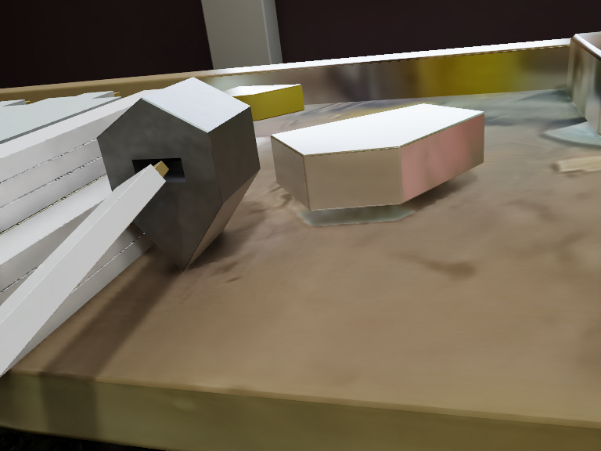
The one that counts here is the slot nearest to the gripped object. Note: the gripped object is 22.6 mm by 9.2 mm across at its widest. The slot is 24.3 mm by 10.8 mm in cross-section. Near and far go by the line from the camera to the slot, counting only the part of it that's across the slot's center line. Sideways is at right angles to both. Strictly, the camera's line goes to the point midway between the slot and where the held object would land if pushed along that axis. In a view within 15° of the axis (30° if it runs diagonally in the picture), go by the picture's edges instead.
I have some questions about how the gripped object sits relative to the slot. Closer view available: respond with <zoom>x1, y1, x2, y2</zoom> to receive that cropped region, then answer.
<zoom>30, 90, 240, 300</zoom>
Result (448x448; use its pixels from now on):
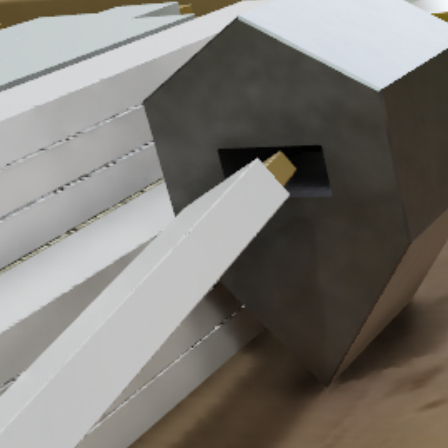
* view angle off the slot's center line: 36.8°
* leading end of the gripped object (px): [252, 184]
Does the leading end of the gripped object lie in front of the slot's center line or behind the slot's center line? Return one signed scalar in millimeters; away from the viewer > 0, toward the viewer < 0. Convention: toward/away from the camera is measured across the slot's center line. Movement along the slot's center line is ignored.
0.1
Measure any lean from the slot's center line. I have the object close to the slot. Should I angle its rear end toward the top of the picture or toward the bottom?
Top
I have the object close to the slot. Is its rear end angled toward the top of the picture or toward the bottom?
Bottom
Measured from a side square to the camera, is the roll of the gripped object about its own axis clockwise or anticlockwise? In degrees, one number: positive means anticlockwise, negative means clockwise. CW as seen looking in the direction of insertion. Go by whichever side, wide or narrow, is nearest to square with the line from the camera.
-10.1
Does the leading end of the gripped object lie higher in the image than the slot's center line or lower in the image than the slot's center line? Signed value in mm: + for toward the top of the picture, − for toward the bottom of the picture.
0.4
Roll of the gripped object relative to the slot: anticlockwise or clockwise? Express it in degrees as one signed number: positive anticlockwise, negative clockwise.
27.0
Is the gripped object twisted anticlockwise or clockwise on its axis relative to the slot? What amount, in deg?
27.0° anticlockwise
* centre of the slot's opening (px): [274, 172]
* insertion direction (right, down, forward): [0.28, -0.42, 0.86]
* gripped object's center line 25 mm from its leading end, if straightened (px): [178, 232]
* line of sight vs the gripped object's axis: 41.5°
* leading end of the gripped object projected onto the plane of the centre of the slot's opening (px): [273, 171]
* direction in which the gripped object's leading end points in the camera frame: [0.22, -0.56, 0.79]
